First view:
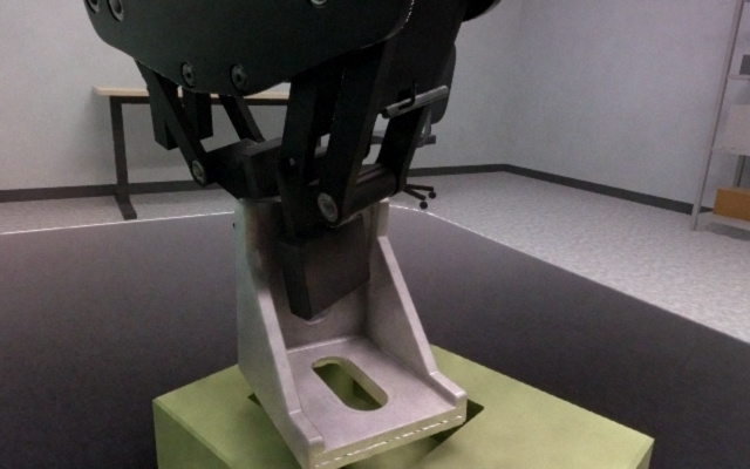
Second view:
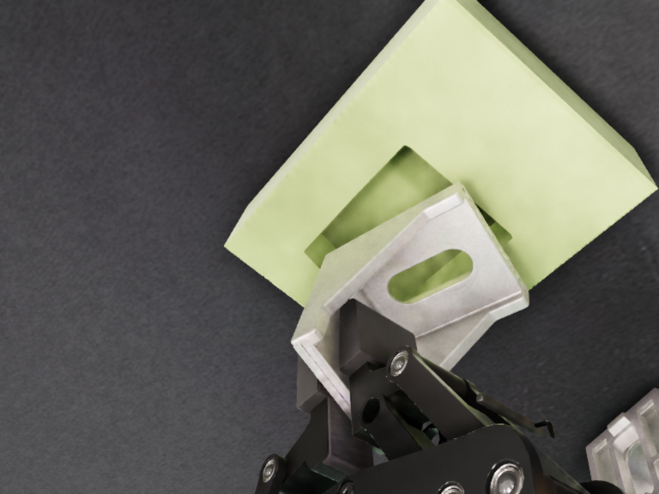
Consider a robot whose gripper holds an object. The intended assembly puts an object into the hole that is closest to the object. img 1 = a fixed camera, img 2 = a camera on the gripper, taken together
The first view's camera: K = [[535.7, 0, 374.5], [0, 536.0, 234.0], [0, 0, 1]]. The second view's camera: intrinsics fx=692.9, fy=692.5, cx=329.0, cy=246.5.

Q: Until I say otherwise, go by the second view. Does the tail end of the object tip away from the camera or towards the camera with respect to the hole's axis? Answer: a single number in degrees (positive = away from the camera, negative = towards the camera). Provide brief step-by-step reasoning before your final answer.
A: If it were straight, the object would be seen about 31° from end-on
It's seen about 30° from end-on
Its tail end leans 31 - 30 = 1° towards the camera, so its leading end points away from the camera
=> -1
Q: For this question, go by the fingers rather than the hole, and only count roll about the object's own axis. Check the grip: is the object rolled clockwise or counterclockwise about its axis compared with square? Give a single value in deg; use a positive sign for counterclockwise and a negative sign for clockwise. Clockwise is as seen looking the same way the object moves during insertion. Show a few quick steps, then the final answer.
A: Across its leading end, its midline runs from [365, 297] to [486, 237]
Square in the fingers, that would run from [377, 309] to [474, 223]
So it's rolled about 16° clockwise
=> -16
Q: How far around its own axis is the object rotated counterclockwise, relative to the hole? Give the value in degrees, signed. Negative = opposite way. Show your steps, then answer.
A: Across its leading end, its midline runs from [365, 297] to [486, 237]
Matched to the hole, that would run from [377, 309] to [474, 223]
So it's rolled about 16° clockwise
=> -16
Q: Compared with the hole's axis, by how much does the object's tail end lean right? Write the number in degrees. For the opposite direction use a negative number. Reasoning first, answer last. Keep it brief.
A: Leading end at [423, 268]
30 mm back along its center line: [416, 336]
If it were straight, that would be at [417, 339]
The difference has a component of 2.1 px left
At about 4.64 px/mm, that's 2.1 / 4.64 = 0.5 mm
Its tail end leans asin(0.5 / 30) = 1° that way, so its leading end points right
=> -1
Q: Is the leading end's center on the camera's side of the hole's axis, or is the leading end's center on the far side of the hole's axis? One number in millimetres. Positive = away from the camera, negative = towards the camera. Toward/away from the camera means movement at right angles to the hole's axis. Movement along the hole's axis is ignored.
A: 3.8
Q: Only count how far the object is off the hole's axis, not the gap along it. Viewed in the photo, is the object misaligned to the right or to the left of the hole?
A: Right
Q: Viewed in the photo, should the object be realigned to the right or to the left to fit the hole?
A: Left
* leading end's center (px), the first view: [341, 401]
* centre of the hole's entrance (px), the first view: [361, 400]
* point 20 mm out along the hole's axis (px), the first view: [364, 320]
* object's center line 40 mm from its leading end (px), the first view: [351, 221]
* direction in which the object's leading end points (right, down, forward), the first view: [-0.06, 0.96, 0.26]
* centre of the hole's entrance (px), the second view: [401, 246]
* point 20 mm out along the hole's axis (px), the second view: [395, 288]
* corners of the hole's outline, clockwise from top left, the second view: [405, 143], [514, 236], [398, 334], [296, 256]
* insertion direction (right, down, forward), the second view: [0.16, -0.49, 0.86]
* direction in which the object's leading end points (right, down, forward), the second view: [0.17, -0.47, 0.87]
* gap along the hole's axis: 3.4 mm
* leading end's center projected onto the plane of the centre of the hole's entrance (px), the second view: [424, 261]
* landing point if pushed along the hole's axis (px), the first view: [341, 415]
